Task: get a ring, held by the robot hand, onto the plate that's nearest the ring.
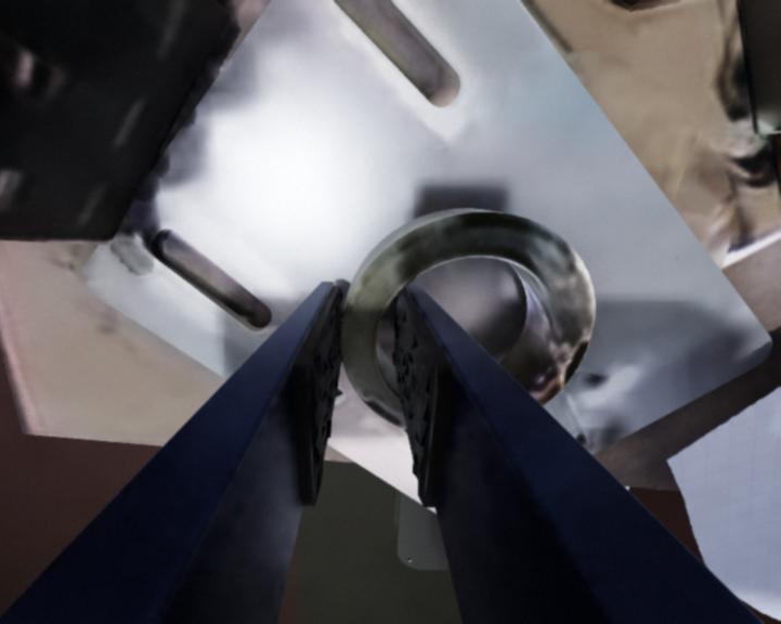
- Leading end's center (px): (450, 321)
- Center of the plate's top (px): (432, 307)
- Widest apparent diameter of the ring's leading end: 223 px
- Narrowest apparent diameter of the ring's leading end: 191 px
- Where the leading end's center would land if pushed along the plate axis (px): (442, 312)
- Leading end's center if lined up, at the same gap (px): (439, 317)

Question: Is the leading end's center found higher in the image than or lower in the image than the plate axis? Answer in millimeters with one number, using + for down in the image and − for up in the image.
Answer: 1.5

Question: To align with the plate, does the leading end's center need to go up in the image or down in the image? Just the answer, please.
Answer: Up

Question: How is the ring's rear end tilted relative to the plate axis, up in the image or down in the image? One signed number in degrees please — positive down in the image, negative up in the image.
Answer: 6
